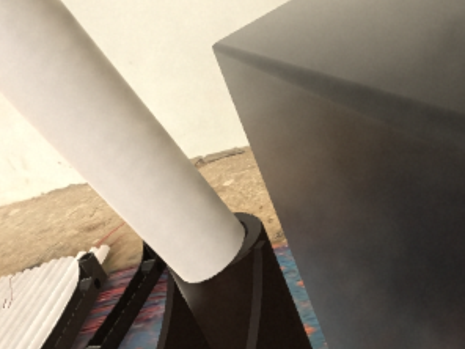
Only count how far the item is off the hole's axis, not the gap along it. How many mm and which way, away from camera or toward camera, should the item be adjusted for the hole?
7 mm away from the camera.

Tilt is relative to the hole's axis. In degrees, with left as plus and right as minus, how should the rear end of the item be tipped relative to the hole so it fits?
-13°

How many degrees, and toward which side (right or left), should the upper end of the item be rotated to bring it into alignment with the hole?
13° to the right

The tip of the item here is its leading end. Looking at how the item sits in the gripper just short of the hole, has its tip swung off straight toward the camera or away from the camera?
Its tip has swung 2° away from the camera.

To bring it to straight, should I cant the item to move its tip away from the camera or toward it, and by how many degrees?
Tip toward the camera, 2°

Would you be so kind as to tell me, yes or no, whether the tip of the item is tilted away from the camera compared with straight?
Yes
